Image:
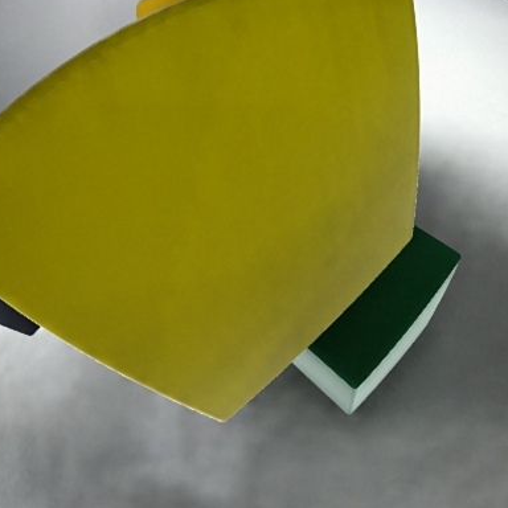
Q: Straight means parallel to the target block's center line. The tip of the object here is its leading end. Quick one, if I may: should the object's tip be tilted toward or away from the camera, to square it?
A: Away
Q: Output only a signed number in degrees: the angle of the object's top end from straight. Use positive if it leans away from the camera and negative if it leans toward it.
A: 3
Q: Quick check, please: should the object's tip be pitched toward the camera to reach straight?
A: No
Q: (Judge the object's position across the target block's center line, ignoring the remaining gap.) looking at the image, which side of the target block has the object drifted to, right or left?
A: left
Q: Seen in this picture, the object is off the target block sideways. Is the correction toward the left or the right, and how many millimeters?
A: Toward the right, 23.1 mm
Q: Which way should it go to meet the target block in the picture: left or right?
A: Right
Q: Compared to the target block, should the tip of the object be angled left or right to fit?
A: Left.
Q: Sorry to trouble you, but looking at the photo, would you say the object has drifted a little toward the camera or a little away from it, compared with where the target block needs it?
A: toward
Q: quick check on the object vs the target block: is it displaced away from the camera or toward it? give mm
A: toward the camera, 7.0 mm
